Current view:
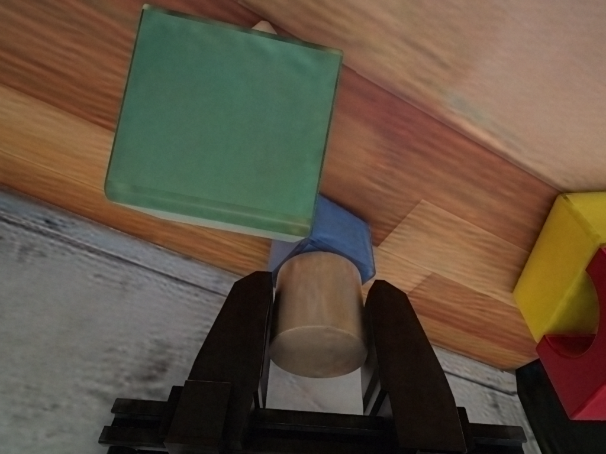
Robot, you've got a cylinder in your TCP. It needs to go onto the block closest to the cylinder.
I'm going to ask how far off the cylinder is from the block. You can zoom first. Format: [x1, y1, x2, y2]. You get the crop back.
[200, 200, 410, 410]
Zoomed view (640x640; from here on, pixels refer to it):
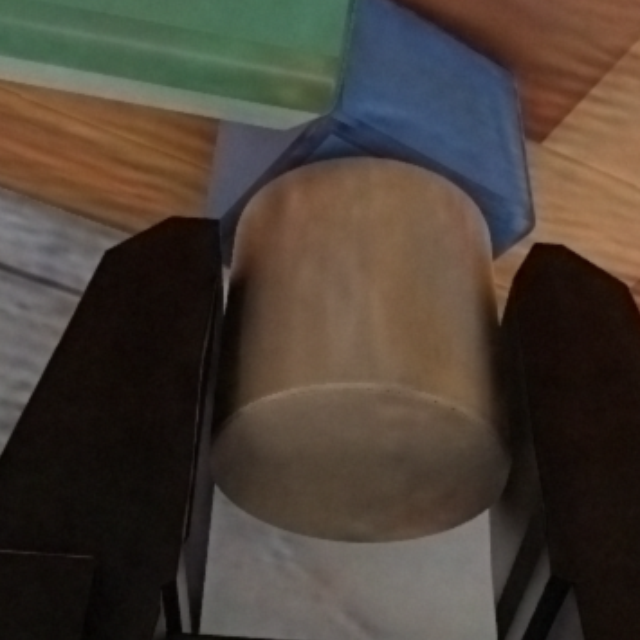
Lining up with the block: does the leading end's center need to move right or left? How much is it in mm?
Right, 0.1 mm
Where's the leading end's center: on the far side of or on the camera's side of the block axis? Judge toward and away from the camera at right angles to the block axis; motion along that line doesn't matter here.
Camera's side
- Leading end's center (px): (362, 243)
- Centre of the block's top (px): (363, 243)
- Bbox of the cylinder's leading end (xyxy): [236, 153, 489, 319]
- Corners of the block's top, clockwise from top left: (324, 117), (541, 228), (394, 346), (194, 258)
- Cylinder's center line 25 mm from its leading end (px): (358, 438)
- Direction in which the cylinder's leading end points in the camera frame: [0.05, -0.66, 0.75]
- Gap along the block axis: 1.9 mm
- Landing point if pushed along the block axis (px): (362, 230)
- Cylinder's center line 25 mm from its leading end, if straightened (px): (357, 437)
